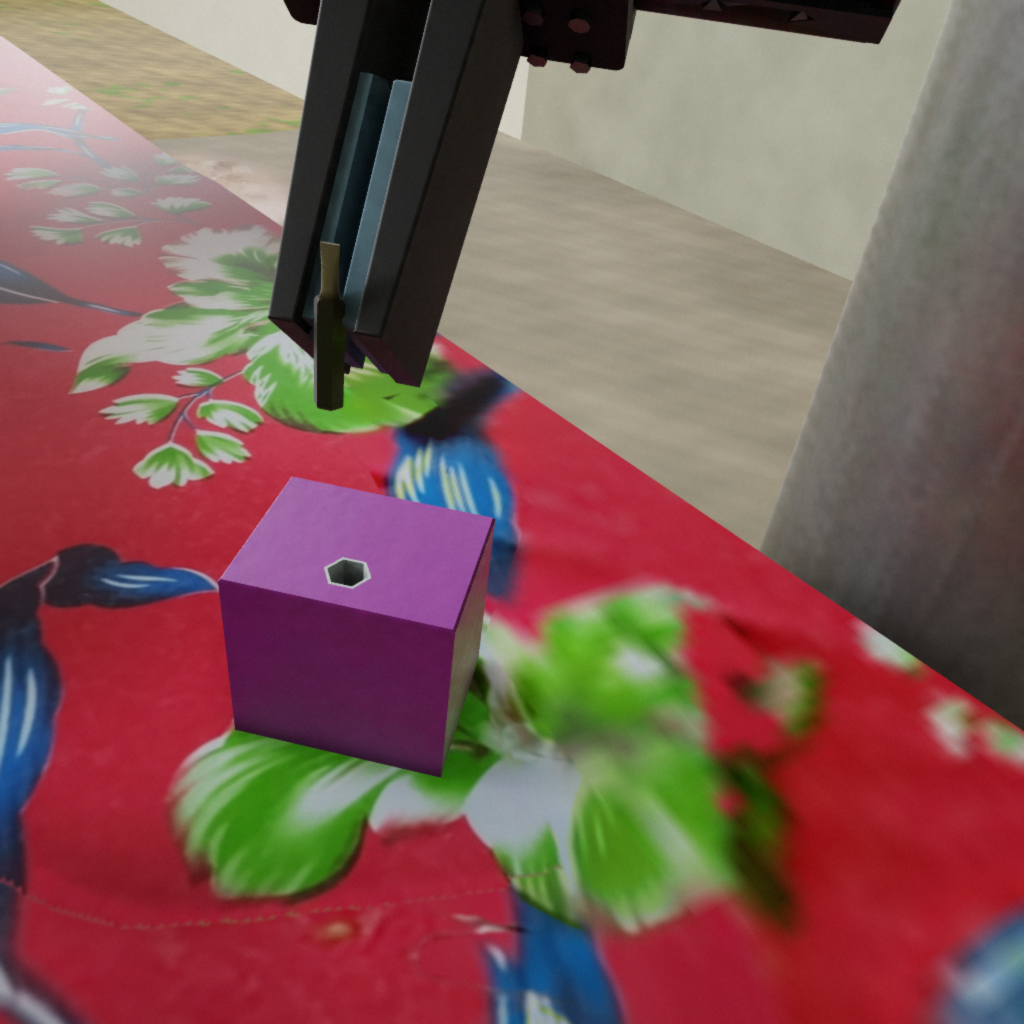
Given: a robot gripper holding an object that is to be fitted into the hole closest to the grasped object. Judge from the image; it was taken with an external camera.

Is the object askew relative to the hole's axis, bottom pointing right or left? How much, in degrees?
left, 1 degree
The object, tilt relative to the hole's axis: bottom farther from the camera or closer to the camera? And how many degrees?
closer, 5 degrees
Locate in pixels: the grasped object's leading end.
(328, 405)
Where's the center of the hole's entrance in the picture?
(347, 572)
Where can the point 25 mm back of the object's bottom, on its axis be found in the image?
(330, 243)
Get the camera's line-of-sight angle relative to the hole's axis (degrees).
49 degrees
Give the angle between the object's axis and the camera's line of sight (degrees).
63 degrees
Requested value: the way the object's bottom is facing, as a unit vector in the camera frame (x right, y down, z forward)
[-0.12, 0.84, 0.53]
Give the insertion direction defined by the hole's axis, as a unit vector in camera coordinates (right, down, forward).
[-0.11, 0.79, 0.60]
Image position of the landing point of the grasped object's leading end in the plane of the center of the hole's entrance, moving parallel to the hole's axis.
(331, 572)
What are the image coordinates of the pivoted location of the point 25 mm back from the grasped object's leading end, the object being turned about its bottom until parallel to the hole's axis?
(326, 248)
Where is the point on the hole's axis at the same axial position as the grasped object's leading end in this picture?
(347, 406)
